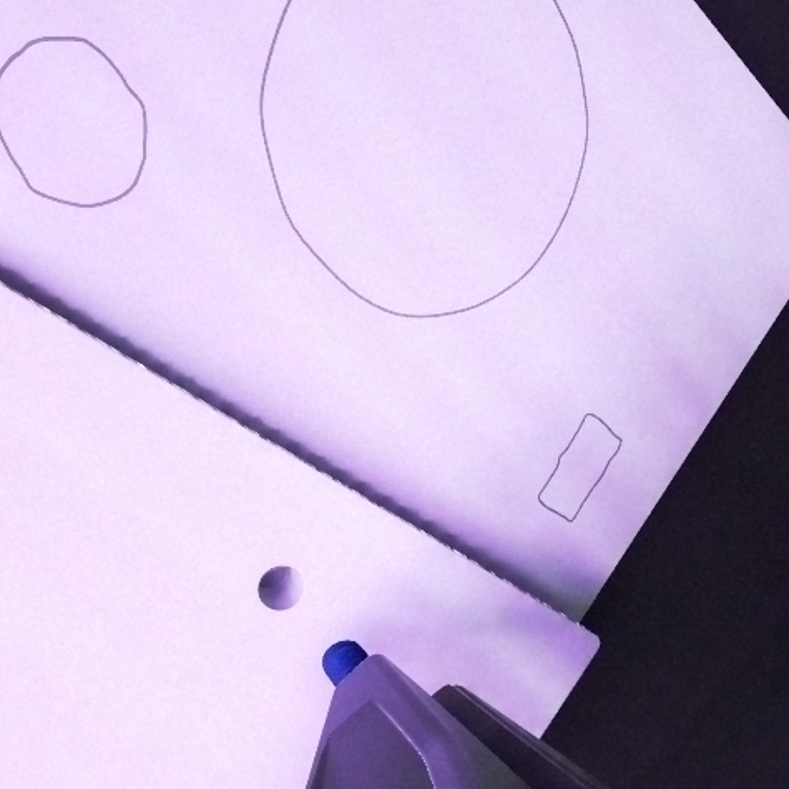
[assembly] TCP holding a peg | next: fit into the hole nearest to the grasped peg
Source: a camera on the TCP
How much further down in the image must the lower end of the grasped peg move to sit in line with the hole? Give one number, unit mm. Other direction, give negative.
-8.1

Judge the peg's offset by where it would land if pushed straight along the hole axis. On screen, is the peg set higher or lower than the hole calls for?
lower

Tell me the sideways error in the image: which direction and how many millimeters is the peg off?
Right, 6.3 mm

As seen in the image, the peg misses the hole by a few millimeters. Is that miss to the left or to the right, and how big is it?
To the right, 6.3 mm

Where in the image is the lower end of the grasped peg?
(342, 659)

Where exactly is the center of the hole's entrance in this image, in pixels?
(281, 588)

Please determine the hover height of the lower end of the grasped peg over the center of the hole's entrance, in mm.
18.2 mm

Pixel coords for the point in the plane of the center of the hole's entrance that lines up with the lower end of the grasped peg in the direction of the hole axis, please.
(315, 623)
